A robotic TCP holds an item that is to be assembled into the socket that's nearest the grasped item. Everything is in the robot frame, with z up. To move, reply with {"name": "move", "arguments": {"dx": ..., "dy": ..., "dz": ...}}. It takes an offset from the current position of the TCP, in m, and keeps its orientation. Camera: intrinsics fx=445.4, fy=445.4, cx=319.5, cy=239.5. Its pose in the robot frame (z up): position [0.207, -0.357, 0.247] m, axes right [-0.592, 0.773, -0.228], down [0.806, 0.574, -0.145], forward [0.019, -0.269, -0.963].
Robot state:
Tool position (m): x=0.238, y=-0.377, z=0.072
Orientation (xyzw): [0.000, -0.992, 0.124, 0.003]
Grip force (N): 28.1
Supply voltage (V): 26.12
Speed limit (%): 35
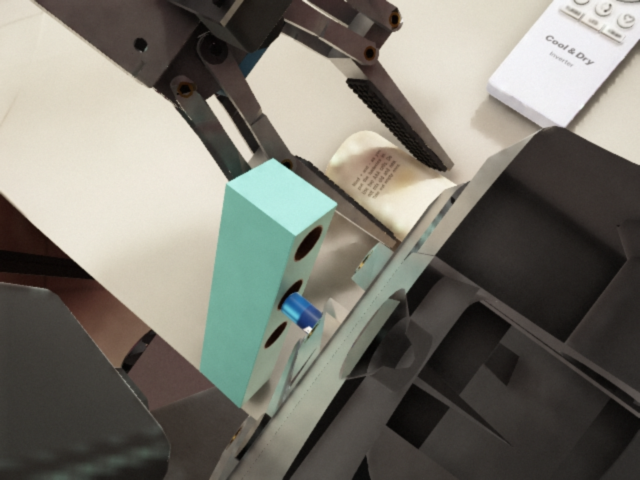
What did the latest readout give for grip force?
28.1 N
